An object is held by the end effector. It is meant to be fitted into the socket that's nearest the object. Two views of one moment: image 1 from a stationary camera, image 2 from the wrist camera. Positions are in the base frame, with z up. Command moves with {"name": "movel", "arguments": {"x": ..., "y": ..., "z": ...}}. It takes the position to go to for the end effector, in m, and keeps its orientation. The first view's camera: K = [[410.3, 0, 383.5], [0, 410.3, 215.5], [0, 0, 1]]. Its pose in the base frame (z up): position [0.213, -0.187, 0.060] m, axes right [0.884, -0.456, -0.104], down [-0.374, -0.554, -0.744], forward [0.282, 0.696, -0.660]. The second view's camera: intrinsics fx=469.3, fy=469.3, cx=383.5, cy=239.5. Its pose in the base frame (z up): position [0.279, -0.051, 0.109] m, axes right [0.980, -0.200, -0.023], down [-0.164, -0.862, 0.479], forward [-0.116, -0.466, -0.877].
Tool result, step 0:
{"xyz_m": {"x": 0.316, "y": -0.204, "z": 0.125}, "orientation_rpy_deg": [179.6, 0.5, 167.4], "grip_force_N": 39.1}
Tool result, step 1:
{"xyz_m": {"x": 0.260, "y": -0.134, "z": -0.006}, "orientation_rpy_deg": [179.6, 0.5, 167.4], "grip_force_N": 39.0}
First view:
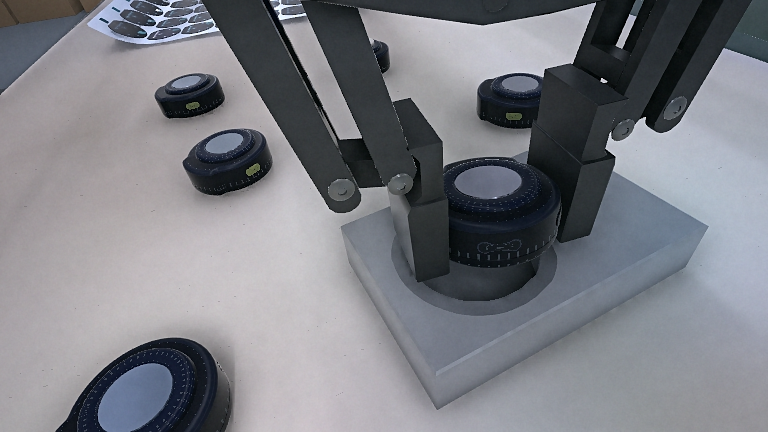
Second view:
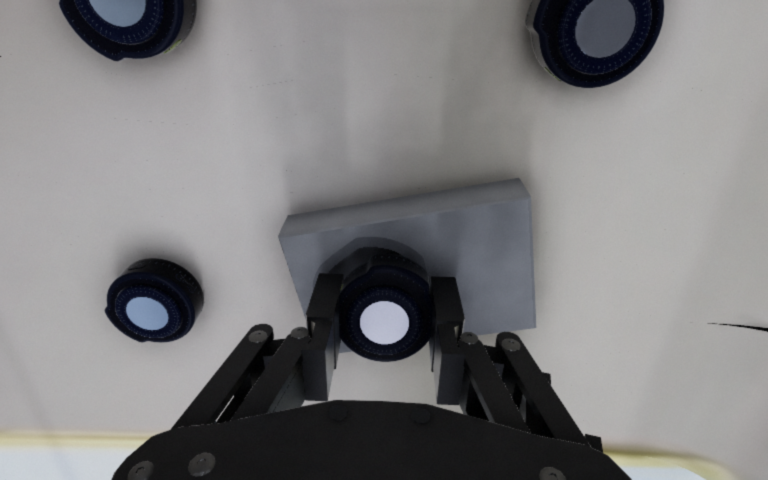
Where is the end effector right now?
{"x": 0.260, "y": -0.134, "z": -0.006}
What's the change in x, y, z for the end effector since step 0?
{"x": -0.056, "y": 0.070, "z": -0.131}
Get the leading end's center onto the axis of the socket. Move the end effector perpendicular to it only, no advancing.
{"name": "movel", "arguments": {"x": 0.256, "y": -0.134, "z": -0.006}}
